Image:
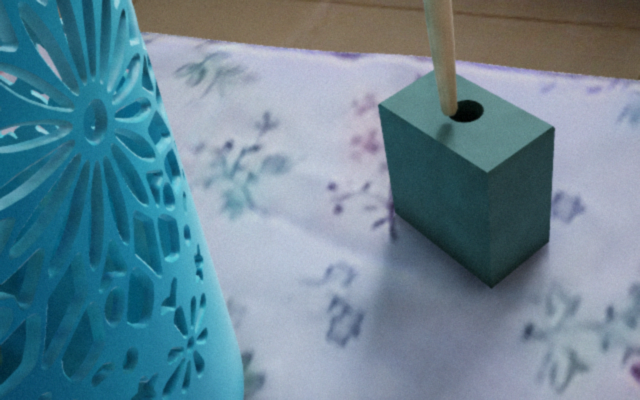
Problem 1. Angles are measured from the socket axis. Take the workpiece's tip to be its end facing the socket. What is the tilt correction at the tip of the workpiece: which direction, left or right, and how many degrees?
Left, 2°
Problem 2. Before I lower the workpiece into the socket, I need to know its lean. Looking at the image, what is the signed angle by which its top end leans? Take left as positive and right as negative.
2°
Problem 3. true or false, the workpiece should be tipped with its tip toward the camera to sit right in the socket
false
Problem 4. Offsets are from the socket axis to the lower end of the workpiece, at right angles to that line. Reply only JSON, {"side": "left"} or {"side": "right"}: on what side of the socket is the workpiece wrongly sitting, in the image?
{"side": "left"}
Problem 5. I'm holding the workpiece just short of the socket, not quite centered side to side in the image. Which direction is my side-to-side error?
Leftward.
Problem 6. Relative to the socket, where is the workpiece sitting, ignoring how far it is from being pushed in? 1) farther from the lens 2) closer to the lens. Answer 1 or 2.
2
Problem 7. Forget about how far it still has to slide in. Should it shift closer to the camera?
No
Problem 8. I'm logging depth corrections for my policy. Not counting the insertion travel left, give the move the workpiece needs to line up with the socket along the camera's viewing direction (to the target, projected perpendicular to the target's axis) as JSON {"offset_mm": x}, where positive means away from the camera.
{"offset_mm": 3}
